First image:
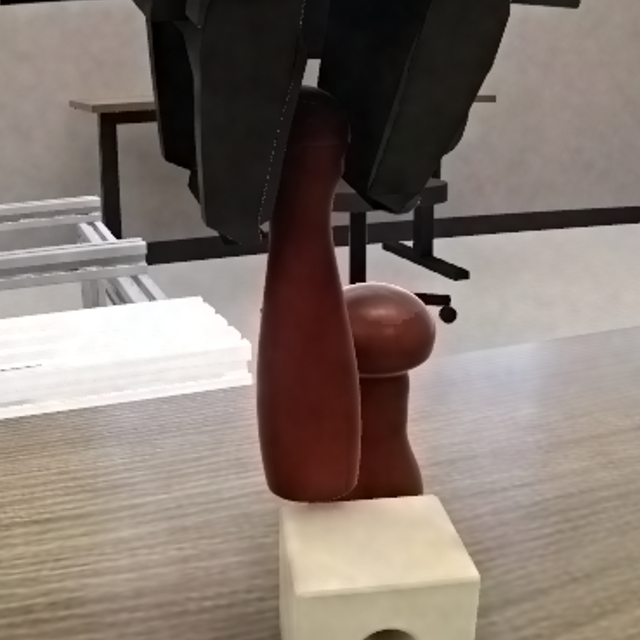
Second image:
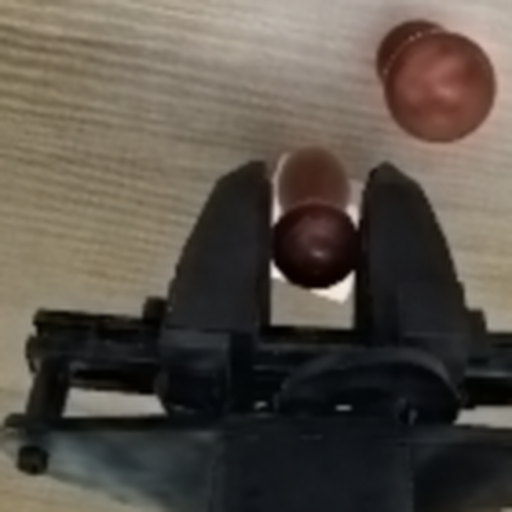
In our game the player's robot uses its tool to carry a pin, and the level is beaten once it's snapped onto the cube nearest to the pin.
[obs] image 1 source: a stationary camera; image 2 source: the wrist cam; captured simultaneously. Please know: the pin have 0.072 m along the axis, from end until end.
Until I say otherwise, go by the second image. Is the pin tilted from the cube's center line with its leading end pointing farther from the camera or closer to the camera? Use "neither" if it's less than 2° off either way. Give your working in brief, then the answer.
If it were straight, the pin would be seen about 16° from end-on
It's seen about 13° from end-on
Its tail end leans 16 - 13 = 3° closer to the camera, so its leading end points farther from the camera
Answer: farther
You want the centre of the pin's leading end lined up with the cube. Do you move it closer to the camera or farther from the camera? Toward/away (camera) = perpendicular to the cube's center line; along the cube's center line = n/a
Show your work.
The second image: leading end at (313, 174), cube at (314, 243)
The first image: leading end at (312, 484), cube at (373, 537)
Let g be the gap along the axis, d the offset away from the second image's camera, and s the offset to the right in the second image
s ≈ 0.6 mm
In the second image it looks -18.5 mm out along the axis: 0.34 g + 0.94 d = -18.5
In the first image it looks 9.6 mm out along the axis: 0.85 g - 0.41 d + 0.31 s = 9.6
Solving: g = 1.3 mm, d = -20.2 mm
Answer: farther
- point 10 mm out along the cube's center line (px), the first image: (375, 485)
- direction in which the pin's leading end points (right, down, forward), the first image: [0.04, 0.96, 0.27]
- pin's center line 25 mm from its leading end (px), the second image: (313, 197)
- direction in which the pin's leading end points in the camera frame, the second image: [-0.06, -0.15, 0.99]
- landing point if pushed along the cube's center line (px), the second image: (313, 173)
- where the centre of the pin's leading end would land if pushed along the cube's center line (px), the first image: (312, 490)
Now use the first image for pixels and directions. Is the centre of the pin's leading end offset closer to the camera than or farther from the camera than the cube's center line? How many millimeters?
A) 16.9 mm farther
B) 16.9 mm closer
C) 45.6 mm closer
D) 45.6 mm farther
A
